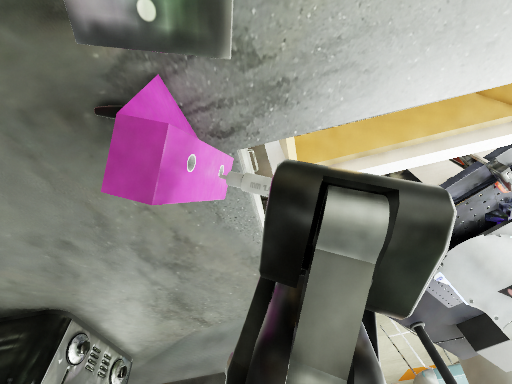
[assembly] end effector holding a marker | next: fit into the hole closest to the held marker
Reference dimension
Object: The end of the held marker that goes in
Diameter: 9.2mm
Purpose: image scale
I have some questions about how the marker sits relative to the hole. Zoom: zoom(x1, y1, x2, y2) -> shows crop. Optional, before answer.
zoom(130, 110, 260, 240)
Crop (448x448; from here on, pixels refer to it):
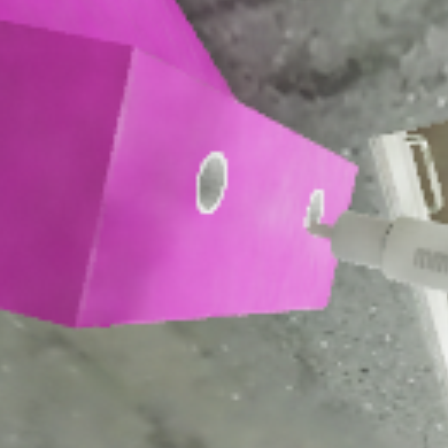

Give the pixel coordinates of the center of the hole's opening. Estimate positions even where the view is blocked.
(211, 183)

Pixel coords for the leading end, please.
(307, 226)

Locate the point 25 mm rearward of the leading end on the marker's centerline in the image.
(432, 255)

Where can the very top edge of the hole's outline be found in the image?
(217, 156)

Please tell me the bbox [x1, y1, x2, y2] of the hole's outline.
[198, 156, 224, 209]

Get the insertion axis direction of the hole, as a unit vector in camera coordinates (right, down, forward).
[-0.96, -0.22, 0.17]

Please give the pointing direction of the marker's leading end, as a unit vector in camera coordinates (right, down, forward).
[-0.94, -0.23, 0.25]

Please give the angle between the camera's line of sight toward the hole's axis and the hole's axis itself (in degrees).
64°

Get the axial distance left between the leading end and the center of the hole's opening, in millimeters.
24.8 mm

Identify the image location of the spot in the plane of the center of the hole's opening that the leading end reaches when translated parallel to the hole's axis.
(187, 199)

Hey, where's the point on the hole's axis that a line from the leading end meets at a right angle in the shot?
(326, 208)

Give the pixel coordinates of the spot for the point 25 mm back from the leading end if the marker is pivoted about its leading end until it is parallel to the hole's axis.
(434, 255)

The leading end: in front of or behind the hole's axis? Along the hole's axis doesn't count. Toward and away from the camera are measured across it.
in front

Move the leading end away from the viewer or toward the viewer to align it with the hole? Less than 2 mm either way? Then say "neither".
away
